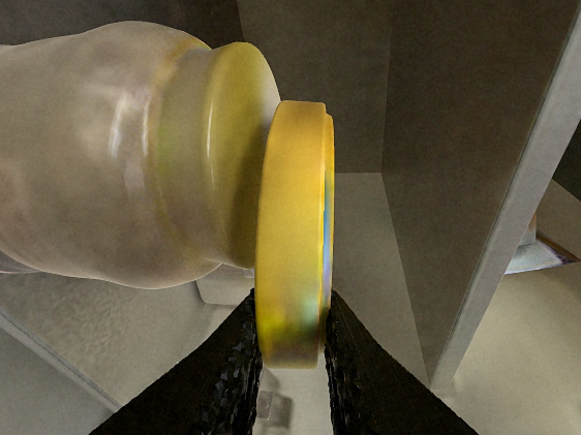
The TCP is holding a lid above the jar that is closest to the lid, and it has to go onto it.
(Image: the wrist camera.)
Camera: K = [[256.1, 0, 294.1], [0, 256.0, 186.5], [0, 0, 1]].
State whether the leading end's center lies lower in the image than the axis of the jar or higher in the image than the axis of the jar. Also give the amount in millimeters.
Lower, 34.4 mm

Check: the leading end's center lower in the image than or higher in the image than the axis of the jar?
Lower

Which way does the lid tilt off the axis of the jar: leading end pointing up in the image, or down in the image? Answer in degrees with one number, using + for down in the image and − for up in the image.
-2

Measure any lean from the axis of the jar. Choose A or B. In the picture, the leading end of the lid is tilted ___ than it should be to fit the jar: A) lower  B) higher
B

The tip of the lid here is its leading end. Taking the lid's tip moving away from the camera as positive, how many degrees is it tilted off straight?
-6°

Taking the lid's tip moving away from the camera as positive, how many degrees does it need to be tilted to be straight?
6°
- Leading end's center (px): [283, 224]
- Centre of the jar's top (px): [266, 156]
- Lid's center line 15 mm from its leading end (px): [313, 225]
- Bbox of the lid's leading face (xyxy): [253, 101, 295, 367]
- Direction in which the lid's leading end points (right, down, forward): [-0.99, -0.03, 0.10]
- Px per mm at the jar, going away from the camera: 0.6
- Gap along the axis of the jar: 9.2 mm
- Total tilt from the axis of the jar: 6°
